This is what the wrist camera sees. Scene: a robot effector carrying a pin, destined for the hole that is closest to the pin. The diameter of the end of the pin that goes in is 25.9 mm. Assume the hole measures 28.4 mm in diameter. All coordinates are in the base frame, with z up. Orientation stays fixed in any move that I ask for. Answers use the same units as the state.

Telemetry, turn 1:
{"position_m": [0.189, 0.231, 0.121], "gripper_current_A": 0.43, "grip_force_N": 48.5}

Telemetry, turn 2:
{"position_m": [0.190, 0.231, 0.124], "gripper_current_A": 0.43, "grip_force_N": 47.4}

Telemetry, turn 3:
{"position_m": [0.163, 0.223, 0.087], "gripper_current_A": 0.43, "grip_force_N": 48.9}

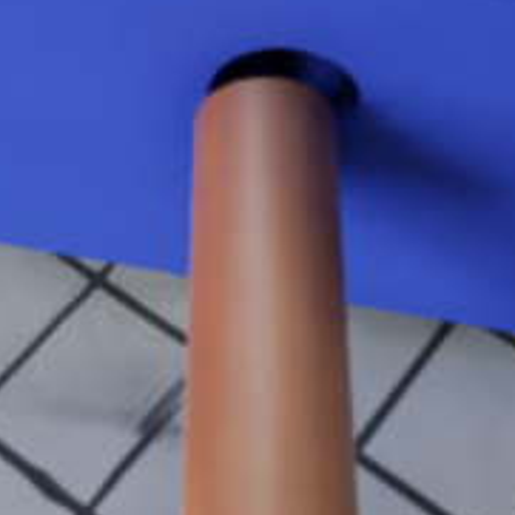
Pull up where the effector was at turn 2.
[0.190, 0.231, 0.124]
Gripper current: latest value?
0.43 A
